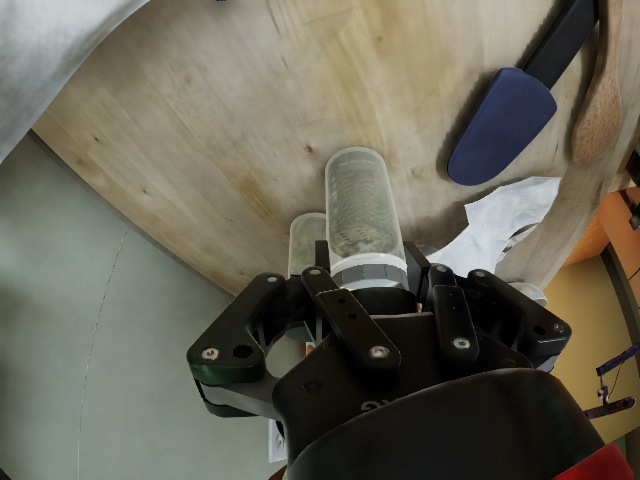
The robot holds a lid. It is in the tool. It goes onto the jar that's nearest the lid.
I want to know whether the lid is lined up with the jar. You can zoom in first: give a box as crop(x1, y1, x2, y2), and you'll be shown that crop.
crop(300, 230, 440, 370)
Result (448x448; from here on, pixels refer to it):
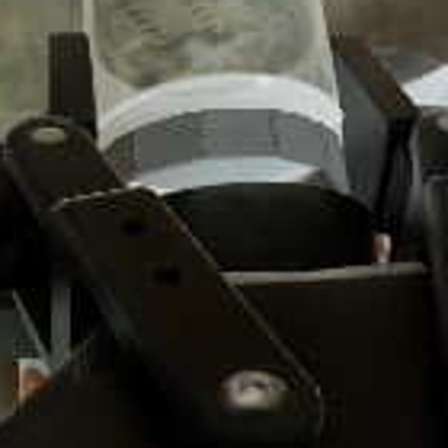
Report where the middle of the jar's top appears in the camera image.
(221, 211)
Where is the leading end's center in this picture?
(224, 247)
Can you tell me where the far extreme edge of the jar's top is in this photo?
(226, 254)
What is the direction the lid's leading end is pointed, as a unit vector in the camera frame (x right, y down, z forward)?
[-0.01, -0.81, 0.58]
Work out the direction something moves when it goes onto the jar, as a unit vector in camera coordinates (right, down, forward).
[-0.02, -0.82, 0.57]
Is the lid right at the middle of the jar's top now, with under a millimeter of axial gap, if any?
no
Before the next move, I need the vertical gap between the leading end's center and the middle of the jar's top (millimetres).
8 mm
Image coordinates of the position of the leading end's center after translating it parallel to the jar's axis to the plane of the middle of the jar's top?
(219, 203)
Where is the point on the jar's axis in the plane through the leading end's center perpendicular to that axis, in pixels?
(226, 255)
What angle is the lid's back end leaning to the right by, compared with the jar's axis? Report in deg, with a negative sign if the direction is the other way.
0
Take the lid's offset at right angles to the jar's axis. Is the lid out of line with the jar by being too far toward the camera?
Yes
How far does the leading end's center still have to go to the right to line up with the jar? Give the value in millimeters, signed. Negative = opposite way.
0
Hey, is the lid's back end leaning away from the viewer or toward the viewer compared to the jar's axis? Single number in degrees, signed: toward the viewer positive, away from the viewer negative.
1
